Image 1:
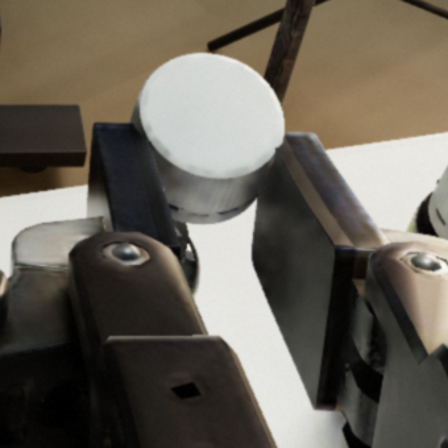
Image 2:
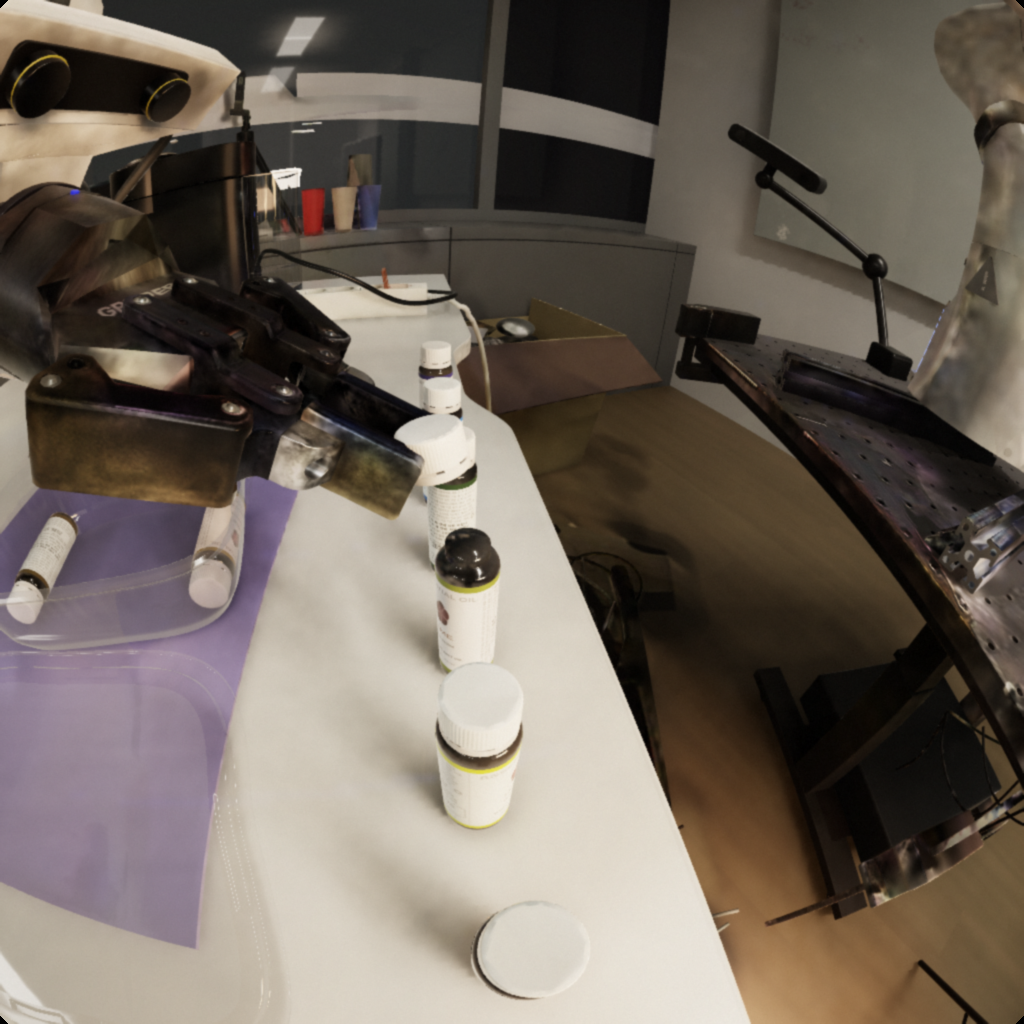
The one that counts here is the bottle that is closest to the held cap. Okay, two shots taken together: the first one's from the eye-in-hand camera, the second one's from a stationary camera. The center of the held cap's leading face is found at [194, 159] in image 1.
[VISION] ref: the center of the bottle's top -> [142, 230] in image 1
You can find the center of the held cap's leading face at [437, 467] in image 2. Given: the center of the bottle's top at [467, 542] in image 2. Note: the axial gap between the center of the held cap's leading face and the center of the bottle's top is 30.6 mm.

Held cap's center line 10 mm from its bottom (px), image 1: [206, 126]
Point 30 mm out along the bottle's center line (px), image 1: [172, 112]
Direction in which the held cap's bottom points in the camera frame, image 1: [-0.04, 0.57, 0.82]
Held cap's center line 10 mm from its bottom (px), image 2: [429, 439]
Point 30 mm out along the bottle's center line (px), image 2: [469, 468]
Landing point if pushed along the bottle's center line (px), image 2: [438, 543]
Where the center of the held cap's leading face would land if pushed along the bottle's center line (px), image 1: [160, 279]

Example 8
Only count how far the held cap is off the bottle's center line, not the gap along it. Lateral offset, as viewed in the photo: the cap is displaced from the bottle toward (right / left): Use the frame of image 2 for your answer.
Left

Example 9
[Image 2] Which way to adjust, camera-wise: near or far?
Far.

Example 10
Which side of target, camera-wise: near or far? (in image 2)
Near.

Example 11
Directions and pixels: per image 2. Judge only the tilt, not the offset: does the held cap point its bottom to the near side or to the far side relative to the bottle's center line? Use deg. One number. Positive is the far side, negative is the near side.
-3.1

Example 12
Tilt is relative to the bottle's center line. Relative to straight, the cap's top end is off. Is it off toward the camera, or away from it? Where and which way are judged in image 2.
away

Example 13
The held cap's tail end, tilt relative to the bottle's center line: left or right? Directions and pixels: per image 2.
Left

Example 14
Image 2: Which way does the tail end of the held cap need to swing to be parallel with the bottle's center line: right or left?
Right
